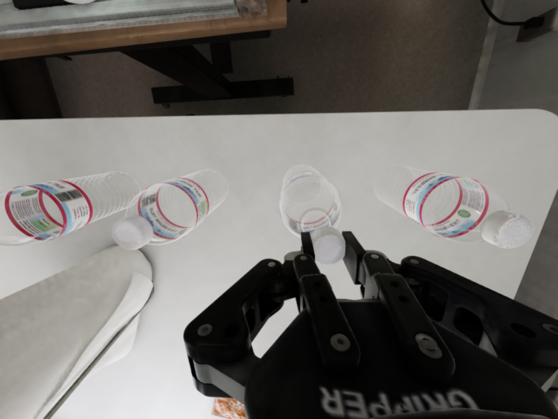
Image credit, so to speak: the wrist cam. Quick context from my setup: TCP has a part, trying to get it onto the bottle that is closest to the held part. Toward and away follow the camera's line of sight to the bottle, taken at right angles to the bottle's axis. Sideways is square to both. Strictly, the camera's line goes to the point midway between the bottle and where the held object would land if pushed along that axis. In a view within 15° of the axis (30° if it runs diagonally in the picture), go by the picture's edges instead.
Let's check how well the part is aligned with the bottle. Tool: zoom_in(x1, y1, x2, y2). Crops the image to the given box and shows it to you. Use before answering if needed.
zoom_in(280, 190, 380, 290)
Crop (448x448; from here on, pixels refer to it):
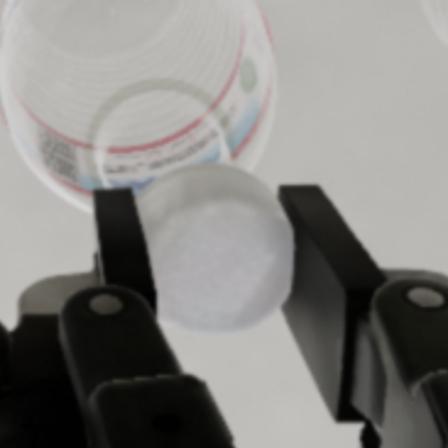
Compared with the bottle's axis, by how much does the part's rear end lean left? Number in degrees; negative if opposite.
0
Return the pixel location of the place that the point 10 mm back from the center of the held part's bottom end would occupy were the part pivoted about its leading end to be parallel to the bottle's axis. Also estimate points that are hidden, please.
[214, 263]
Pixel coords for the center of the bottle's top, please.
[167, 173]
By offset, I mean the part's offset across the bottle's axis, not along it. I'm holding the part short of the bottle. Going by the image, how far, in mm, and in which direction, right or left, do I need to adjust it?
2.3 mm, left
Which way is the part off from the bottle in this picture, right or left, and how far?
Right, 2.3 mm
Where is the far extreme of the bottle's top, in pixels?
[187, 227]
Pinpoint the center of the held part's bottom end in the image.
[204, 236]
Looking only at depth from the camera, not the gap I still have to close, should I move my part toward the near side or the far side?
Toward the near side.
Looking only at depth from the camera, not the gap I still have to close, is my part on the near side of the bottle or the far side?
It's on the far side.
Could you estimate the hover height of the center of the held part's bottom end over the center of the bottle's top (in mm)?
1.7 mm
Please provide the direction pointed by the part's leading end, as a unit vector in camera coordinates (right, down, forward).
[0.06, -0.28, 0.96]
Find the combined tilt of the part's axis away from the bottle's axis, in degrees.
2°
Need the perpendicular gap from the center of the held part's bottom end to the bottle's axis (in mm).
13.2 mm
